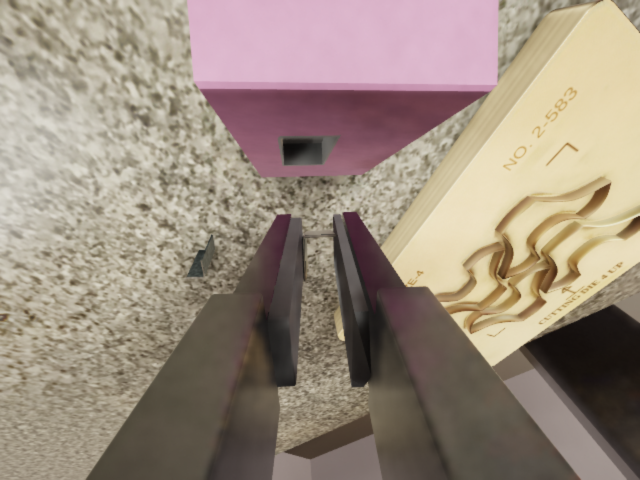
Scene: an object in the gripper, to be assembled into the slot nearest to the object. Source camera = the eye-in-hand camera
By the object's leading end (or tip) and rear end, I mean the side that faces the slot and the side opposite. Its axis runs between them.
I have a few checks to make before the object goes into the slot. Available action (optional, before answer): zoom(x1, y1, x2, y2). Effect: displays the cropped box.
zoom(250, 70, 480, 300)
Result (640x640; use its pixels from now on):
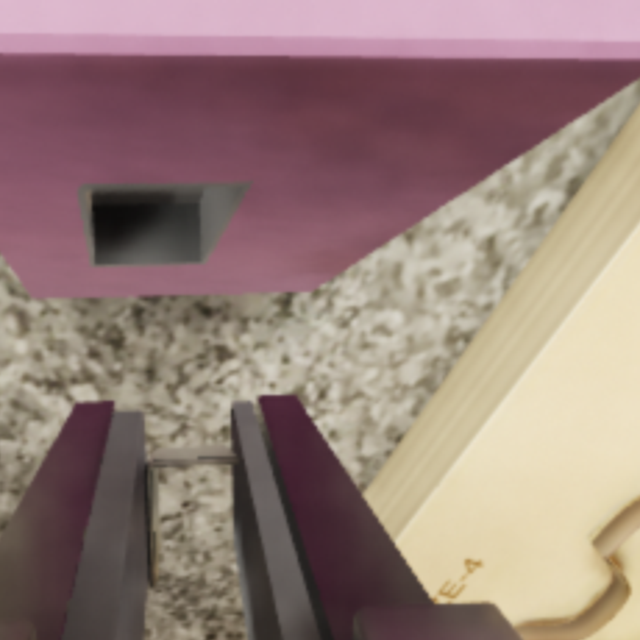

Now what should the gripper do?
Turn the object 4 degrees clockwise, as seen from its rear end. Move the object 2.7 mm left and 2.9 mm towards the camera. Then push it straight in.

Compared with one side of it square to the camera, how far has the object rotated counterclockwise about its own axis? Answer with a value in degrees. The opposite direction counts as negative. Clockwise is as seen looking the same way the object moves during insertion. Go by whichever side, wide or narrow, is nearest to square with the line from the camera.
-1

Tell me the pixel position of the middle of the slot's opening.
(155, 233)

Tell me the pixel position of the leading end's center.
(190, 451)

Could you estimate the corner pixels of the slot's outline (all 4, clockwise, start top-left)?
(84, 189), (242, 187), (201, 262), (95, 264)

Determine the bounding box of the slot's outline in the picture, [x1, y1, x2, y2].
[84, 187, 242, 264]

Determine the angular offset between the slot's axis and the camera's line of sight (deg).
76

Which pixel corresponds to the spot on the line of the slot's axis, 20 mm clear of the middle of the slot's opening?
(164, 428)

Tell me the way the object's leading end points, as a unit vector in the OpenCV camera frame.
[-0.04, -1.00, -0.08]

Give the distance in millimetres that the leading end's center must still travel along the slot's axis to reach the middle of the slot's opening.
22.7 mm

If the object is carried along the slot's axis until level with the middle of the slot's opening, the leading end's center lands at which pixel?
(180, 239)

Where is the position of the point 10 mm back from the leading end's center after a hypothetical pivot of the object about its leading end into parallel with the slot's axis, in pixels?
(194, 542)
